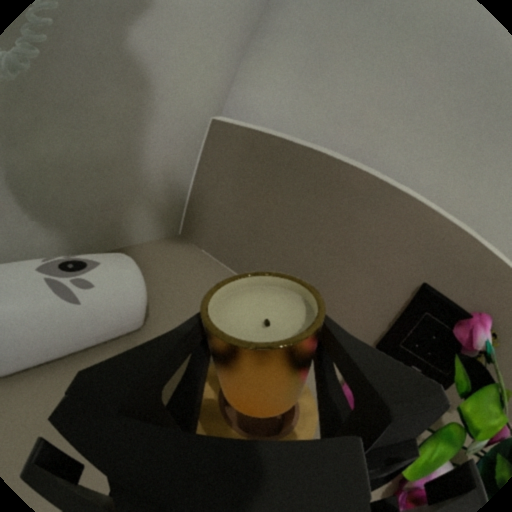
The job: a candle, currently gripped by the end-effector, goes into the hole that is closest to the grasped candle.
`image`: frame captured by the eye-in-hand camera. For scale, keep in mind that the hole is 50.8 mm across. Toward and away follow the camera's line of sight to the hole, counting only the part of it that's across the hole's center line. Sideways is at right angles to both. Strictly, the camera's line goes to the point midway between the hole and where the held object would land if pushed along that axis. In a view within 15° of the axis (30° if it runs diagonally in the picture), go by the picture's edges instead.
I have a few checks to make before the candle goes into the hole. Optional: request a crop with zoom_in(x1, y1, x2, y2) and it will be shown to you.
zoom_in(120, 242, 390, 512)
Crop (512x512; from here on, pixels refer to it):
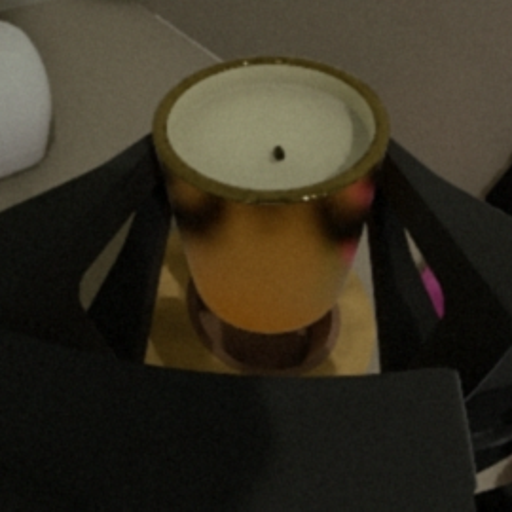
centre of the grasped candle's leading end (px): [270, 270]
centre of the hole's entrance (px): [267, 305]
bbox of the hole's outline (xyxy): [196, 247, 332, 369]
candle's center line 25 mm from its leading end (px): [270, 221]
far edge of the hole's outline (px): [299, 262]
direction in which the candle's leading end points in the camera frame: [0.02, 0.90, 0.43]
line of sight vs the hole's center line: 33.0°
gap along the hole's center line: 24.5 mm
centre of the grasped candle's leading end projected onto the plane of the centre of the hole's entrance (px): [245, 302]
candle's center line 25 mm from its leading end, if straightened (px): [302, 226]
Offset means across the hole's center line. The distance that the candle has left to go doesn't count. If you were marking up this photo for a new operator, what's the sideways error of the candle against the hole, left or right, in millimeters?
Left, 6.6 mm
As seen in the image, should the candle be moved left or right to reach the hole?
Right
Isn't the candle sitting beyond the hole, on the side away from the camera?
No
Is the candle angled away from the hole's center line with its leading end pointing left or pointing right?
right
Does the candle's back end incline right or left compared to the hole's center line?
left
